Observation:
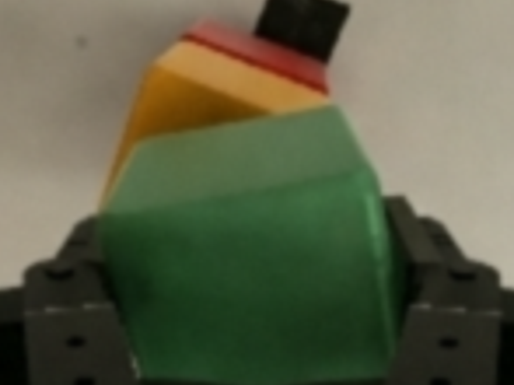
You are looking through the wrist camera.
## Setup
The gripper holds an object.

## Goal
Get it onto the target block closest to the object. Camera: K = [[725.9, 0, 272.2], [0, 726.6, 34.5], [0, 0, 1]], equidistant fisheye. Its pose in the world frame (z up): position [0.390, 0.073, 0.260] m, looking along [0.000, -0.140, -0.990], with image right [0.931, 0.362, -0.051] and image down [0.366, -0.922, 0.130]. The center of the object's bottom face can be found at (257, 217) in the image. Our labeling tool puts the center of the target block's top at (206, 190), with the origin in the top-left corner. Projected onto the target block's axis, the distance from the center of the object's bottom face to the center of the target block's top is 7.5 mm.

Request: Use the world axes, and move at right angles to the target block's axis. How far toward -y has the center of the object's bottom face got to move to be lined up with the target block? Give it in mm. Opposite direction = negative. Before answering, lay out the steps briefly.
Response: Move to the right ≈ -13.2 mm, along [1.00, 0.09, 0.00]
Move away from the viewer ≈ 0.1 mm, along [0.09, -1.00, 0.00]
y: -13.2 × 0.09 + 0.1 × -1.0 = -1.3 mm
=> 1.3

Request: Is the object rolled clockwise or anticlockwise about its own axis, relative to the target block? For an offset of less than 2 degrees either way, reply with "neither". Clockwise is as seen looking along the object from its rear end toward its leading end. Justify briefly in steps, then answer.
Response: Across its leading end, its midline runs from (158, 233) to (357, 198)
Matched to the target block, that would run from (160, 182) to (350, 248)
So it's rolled about 32° anticlockwise
=> Anticlockwise

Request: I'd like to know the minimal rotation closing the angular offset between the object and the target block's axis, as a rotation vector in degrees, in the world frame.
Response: [1, -5, 0]

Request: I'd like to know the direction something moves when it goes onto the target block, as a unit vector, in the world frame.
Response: [0.00, 0.00, -1.00]

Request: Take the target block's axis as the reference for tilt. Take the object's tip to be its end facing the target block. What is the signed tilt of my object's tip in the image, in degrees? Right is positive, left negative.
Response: -5°

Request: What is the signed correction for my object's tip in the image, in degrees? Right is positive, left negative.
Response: 5°

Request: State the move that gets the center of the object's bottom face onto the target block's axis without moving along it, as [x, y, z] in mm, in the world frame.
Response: [-13.2, -1.2, 0.0]

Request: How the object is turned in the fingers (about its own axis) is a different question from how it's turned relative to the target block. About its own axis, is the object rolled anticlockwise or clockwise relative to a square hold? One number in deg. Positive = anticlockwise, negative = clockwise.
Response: 11

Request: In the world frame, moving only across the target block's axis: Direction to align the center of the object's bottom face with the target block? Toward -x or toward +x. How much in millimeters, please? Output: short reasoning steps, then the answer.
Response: Move to the right ≈ -13.2 mm, along [1.00, 0.09, 0.00]
Move away from the viewer ≈ 0.1 mm, along [0.09, -1.00, 0.00]
x: -13.2 × 1.0 + 0.1 × 0.09 = -13.2 mm
=> -x, 13.2 mm

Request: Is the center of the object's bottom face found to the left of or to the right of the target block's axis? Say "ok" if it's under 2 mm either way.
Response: Right

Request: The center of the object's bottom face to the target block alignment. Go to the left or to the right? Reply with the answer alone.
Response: Left

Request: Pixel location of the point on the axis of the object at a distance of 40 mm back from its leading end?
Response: (259, 302)

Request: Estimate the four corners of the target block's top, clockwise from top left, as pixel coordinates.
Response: (147, 65), (334, 139), (262, 303), (89, 235)

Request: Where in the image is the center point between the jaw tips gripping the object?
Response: (260, 246)

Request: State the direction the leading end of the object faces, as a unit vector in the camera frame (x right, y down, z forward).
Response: [-0.03, -0.15, 0.99]

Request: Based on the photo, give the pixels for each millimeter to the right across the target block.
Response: 4.2

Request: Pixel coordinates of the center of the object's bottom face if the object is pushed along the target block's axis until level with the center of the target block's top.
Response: (259, 205)

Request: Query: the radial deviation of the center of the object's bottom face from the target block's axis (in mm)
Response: 13.2 mm
